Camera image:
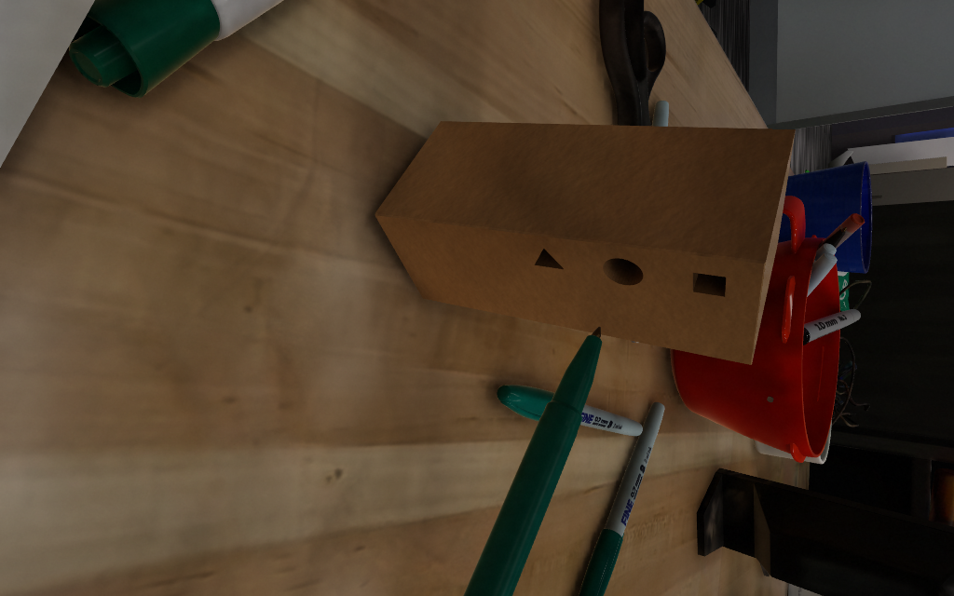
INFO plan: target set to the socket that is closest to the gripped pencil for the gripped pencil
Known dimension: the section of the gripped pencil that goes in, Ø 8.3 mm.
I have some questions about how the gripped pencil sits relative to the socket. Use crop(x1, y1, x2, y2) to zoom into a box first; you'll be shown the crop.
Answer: crop(430, 140, 740, 450)
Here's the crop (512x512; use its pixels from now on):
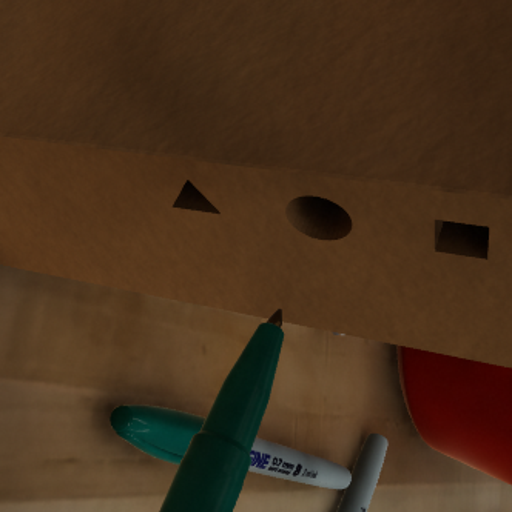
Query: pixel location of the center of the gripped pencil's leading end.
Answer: (280, 309)
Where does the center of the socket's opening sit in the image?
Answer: (318, 218)
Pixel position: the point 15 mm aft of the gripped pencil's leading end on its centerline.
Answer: (240, 404)
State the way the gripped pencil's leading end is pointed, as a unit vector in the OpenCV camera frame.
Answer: [0.43, -0.82, 0.38]
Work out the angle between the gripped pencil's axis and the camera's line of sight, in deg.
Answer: 65
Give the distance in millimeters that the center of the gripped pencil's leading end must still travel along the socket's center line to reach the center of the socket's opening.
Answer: 18.6 mm
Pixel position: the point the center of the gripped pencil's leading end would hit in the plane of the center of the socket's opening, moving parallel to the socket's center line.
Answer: (319, 209)
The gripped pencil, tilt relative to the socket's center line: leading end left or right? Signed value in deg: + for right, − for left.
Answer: 1
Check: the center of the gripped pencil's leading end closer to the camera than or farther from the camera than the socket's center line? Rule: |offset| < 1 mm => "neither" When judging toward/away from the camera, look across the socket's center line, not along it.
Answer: closer
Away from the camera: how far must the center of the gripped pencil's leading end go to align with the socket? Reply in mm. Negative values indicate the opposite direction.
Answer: 2.2
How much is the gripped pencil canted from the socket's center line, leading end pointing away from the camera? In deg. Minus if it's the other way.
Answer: -6
